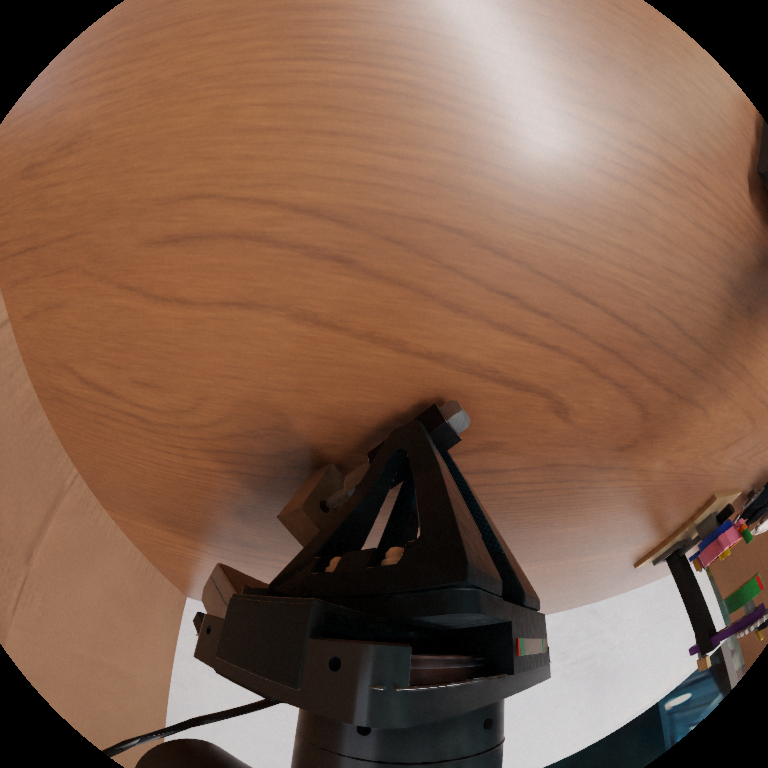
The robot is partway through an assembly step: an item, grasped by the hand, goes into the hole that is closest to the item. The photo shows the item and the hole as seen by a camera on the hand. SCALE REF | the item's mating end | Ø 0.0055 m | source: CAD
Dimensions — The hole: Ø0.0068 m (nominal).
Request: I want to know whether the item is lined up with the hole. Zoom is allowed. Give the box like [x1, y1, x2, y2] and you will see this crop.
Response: [290, 460, 390, 560]
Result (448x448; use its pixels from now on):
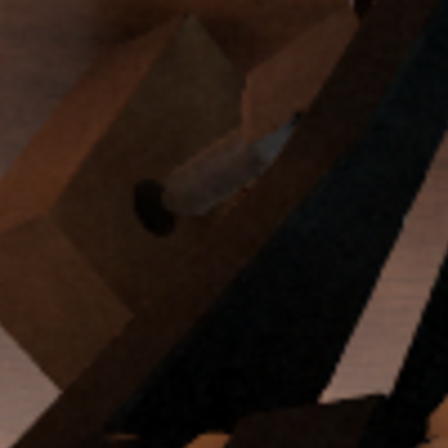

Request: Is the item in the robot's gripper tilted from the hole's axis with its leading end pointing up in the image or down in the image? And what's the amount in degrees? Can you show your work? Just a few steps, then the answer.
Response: Leading end at (168, 204)
10 mm back along its center line: (235, 160)
If it were straight, that would be at (237, 176)
The difference has a component of 15.2 px up in the image
At about 9.52 px/mm, that's 15.2 / 9.52 = 1.6 mm
Its back end leans asin(1.6 / 10) = 9° that way, so its leading end points down in the image
Answer: Down, 9°

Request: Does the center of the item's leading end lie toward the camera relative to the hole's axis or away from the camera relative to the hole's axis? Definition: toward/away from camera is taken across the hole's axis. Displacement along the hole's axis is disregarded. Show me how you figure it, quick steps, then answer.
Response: Leading end at (168, 204), hole at (155, 207)
Gap along the axis ≈ 3.2 mm
Pushed straight in, it lands at (147, 213)
Its miss has a component of 8.9 px toward the camera
Scale that way ≈ 5.81 px/mm
Offset = 8.9 / 5.81 = 1.5 mm
Answer: Toward

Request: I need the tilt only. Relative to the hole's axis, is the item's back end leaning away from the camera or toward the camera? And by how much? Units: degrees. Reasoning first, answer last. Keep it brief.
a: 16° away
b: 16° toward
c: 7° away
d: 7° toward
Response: Leading end at (168, 204)
10 mm back along its center line: (235, 160)
If it were straight, that would be at (237, 176)
The difference has a component of 7.2 px away from the camera
At about 5.63 px/mm, that's 7.2 / 5.63 = 1.3 mm
Its back end leans asin(1.3 / 10) = 7° that way, so its leading end points toward the camera
Answer: c

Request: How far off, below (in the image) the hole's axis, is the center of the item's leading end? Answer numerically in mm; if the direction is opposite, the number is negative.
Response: 0.2

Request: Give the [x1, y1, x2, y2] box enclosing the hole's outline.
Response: [132, 178, 176, 237]

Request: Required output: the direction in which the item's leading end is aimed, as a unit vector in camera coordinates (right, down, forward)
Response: [-0.77, 0.61, 0.18]
